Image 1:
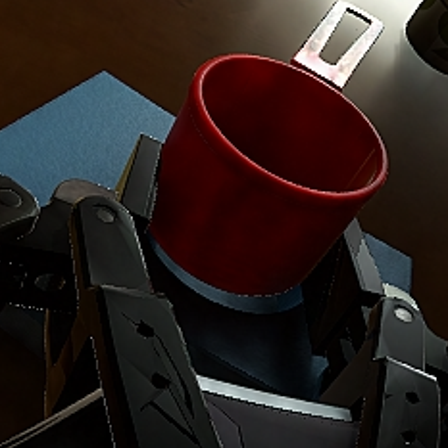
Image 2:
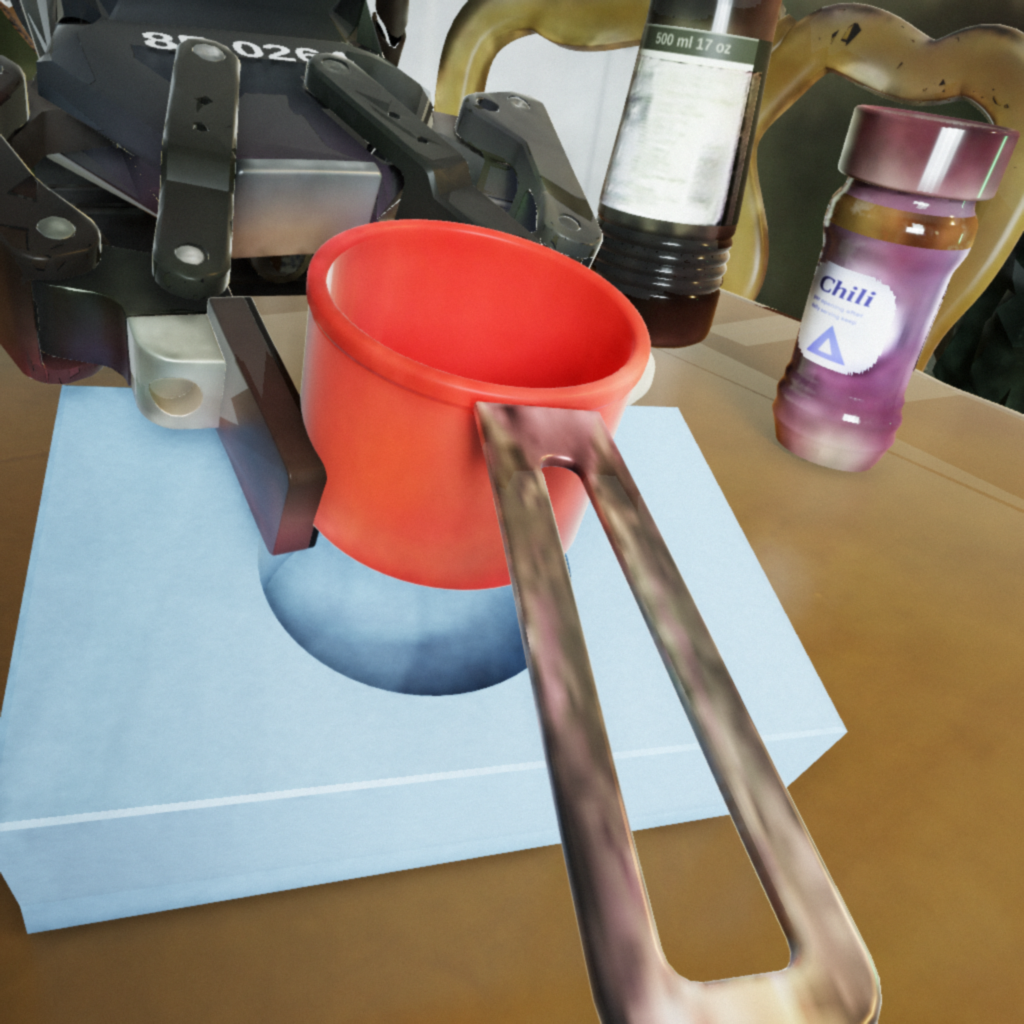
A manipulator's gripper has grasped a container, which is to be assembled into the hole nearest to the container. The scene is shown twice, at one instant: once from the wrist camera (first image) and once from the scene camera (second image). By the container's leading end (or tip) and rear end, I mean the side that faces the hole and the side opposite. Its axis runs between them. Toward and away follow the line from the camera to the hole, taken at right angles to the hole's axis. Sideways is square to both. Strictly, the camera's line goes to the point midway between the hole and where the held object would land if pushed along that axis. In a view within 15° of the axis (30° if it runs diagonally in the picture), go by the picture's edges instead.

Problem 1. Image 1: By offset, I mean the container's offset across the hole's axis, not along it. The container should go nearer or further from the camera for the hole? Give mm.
Further, 8 mm.

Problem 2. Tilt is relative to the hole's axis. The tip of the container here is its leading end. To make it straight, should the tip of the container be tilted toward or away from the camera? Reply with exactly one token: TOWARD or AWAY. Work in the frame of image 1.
TOWARD

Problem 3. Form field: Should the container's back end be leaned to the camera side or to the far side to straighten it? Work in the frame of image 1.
The back end should be leaned 6° to the far side.

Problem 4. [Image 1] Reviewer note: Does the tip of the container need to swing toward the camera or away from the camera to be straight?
The tip needs to swing 6° toward the camera.

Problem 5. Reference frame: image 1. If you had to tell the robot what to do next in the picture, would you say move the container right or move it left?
I'd say move it right.

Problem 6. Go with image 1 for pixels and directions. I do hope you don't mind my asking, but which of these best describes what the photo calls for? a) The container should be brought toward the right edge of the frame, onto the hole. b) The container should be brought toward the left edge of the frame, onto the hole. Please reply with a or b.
a

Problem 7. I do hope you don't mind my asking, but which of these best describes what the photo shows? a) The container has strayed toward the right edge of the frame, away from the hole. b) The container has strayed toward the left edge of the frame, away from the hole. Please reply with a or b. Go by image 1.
b
